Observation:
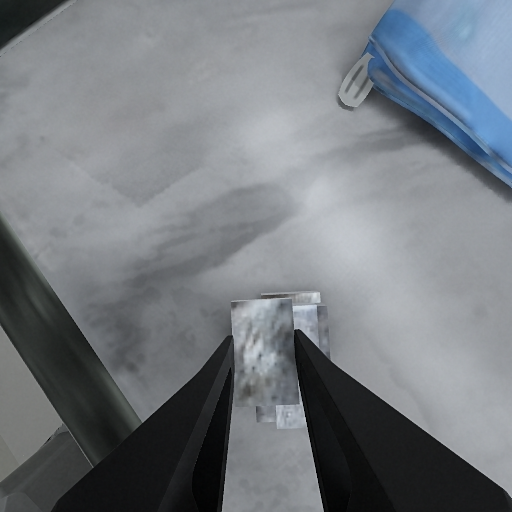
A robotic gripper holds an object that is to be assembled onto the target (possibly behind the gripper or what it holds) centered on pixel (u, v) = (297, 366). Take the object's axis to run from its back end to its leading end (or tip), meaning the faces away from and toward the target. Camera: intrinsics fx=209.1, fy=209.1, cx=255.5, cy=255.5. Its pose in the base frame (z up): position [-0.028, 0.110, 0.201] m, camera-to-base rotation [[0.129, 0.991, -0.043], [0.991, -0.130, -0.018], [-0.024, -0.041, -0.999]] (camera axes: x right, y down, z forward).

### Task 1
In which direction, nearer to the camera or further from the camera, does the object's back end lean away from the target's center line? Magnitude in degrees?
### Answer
3° nearer
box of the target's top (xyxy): [270, 304, 324, 429]

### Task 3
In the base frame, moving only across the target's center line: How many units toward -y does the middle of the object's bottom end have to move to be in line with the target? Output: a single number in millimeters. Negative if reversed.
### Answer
-18.0
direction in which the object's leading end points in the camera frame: [0.03, 0.09, 1.00]

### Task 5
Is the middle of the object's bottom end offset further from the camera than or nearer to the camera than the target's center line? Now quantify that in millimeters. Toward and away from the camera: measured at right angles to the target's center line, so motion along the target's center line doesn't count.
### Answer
21.8 mm nearer
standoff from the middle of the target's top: 18.1 mm

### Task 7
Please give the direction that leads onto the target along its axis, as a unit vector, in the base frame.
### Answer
[0.00, 0.00, -1.00]
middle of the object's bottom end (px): (264, 348)

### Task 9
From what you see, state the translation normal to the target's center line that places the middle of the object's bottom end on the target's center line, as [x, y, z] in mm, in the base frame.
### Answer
[20.3, 18.0, 0.0]
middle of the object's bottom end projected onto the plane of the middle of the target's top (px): (263, 336)

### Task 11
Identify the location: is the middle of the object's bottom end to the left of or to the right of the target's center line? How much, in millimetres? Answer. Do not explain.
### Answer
16.1 mm left

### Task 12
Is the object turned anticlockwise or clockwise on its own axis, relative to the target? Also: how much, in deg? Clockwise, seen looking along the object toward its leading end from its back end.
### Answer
1° anticlockwise
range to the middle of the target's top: 14.8 cm
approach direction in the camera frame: [0.02, 0.04, 1.00]
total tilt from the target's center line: 3°
